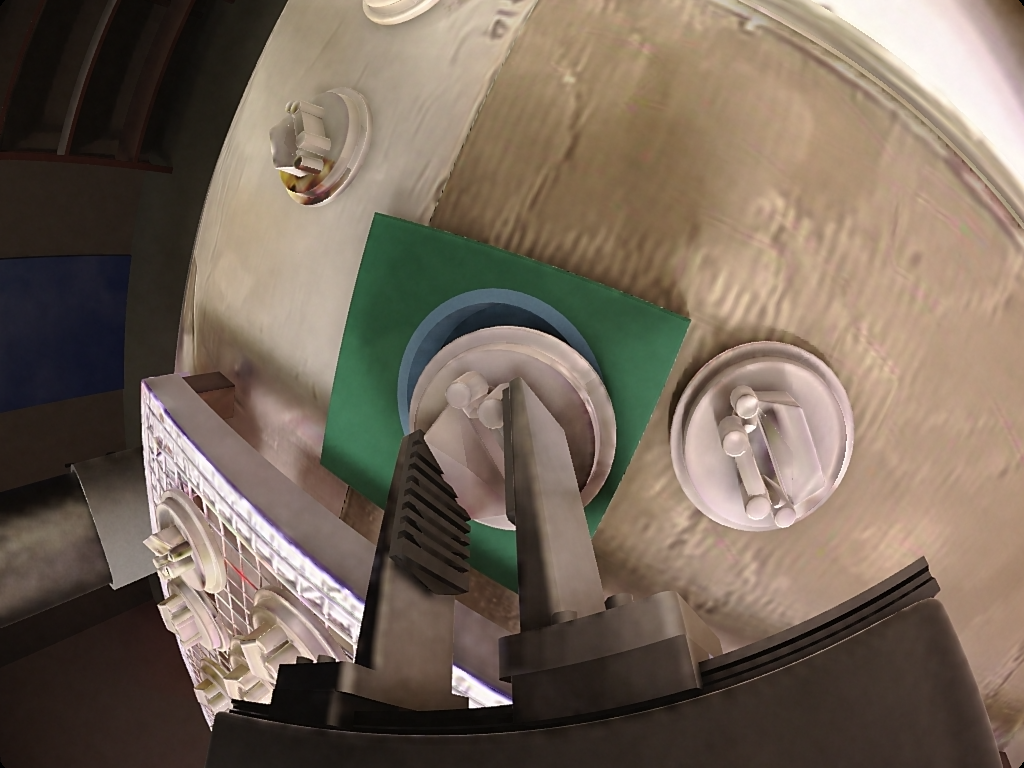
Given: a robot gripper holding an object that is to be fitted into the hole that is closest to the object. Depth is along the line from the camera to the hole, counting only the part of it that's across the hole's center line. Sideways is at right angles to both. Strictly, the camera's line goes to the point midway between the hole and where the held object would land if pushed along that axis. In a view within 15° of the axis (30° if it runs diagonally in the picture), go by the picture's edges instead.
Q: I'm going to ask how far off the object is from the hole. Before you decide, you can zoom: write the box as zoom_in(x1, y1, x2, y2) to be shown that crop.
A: zoom_in(260, 180, 740, 660)
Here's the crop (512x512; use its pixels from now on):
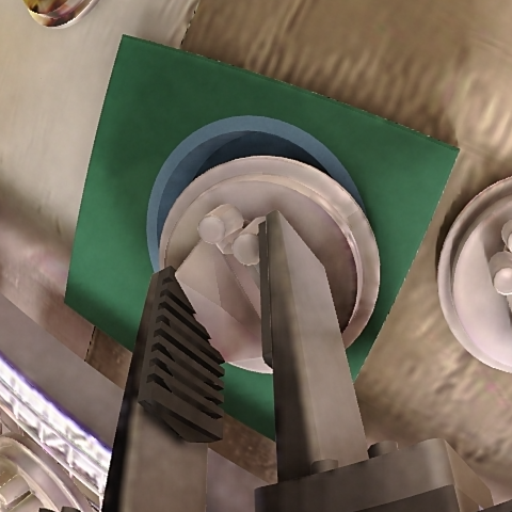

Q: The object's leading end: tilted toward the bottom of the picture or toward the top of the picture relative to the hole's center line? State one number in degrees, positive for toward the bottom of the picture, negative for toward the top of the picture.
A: -7

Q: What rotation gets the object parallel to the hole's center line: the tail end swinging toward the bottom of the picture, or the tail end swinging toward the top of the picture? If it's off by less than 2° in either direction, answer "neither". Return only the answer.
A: Up

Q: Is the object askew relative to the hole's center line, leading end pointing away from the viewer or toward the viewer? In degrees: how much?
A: Away, 8°

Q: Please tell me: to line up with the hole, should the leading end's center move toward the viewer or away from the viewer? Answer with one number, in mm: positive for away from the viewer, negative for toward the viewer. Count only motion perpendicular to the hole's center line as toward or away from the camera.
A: 8

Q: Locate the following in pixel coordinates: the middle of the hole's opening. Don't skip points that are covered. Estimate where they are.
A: (245, 243)

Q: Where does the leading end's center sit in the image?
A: (266, 268)

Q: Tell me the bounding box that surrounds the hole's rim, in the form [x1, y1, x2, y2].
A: [156, 130, 355, 347]

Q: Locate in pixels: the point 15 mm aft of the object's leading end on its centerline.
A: (252, 285)

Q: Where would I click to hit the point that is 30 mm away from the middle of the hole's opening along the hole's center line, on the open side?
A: (196, 264)

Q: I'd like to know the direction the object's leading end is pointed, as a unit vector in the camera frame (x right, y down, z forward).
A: [0.24, -0.20, 0.95]

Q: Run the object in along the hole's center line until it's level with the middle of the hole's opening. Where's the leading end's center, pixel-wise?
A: (279, 261)

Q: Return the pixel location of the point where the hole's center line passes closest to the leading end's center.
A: (231, 249)
